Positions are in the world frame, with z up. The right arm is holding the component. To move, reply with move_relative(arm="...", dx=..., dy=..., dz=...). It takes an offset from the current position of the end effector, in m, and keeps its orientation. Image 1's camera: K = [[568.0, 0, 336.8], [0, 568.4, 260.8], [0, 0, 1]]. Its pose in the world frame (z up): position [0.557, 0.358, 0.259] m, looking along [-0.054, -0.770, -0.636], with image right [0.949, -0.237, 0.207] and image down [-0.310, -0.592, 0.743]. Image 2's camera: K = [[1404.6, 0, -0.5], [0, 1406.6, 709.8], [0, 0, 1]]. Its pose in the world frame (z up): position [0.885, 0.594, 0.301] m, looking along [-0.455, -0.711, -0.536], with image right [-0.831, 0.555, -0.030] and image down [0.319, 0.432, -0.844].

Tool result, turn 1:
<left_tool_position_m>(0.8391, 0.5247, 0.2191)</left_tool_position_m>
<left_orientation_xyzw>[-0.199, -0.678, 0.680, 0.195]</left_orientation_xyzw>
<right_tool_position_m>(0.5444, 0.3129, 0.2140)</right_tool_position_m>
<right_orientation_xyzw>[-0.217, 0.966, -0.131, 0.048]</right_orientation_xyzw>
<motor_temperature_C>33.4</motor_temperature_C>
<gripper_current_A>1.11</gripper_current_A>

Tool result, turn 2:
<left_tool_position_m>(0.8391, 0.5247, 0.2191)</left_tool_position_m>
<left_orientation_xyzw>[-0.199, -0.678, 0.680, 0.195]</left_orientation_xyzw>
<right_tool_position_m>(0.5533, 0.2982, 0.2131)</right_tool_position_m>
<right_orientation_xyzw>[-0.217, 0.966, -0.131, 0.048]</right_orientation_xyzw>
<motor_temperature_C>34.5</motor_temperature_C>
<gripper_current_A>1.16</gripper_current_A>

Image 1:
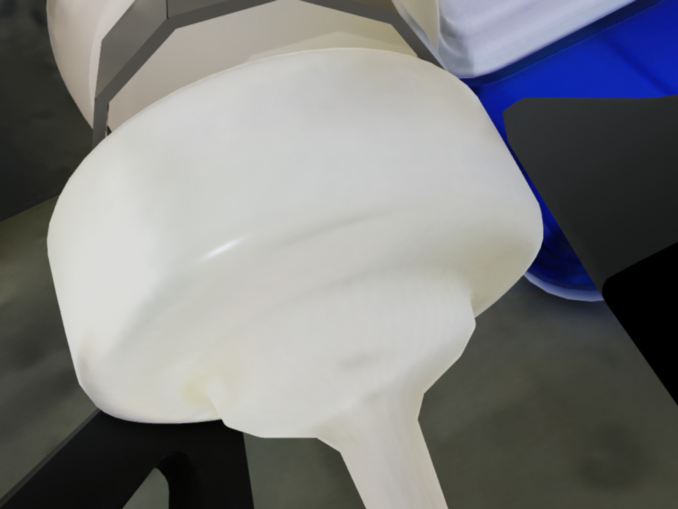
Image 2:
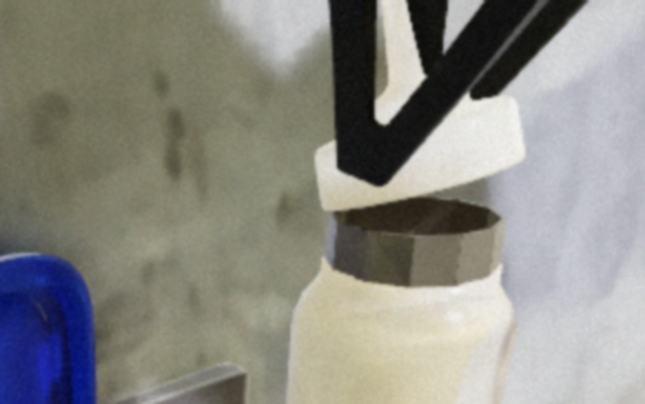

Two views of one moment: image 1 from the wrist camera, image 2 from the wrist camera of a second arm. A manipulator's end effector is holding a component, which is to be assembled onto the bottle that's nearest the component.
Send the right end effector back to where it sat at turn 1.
move_relative(arm="right", dx=-0.0089, dy=0.0147, dz=0.0009)

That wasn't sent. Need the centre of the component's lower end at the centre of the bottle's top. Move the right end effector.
move_relative(arm="right", dx=0.0006, dy=-0.0002, dz=-0.0083)
